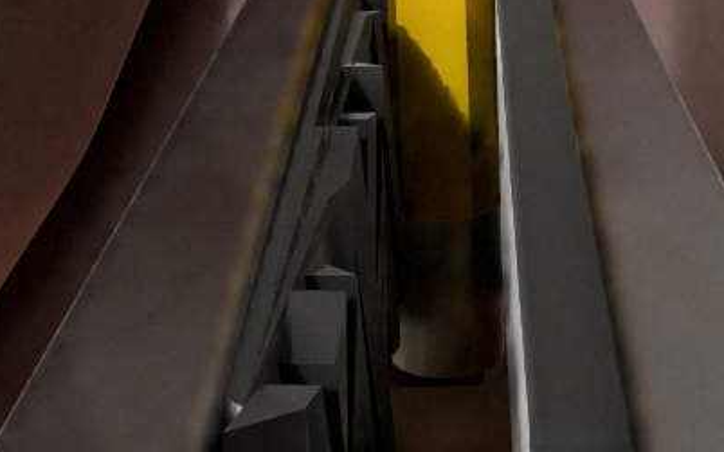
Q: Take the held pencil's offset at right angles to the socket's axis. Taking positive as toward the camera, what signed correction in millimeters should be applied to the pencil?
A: -4.2 mm
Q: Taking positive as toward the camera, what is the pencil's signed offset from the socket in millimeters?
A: +4.2 mm
